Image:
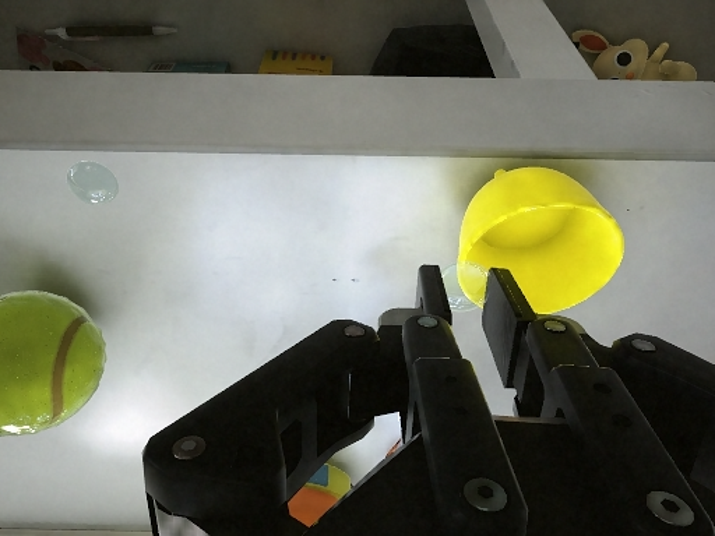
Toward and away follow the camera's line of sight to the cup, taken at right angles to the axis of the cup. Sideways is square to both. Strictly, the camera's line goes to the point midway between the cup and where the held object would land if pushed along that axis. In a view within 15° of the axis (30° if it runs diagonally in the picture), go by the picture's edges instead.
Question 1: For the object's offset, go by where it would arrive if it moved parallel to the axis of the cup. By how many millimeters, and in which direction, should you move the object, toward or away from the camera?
20.3 mm away from the camera

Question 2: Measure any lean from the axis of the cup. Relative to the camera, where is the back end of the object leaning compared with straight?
Toward the camera

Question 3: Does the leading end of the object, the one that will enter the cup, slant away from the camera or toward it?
away

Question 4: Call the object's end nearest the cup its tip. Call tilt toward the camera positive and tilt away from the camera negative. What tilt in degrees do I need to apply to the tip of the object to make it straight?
+8°

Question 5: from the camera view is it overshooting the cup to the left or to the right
to the left

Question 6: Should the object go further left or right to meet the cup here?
right

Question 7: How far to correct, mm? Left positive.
-26.4 mm
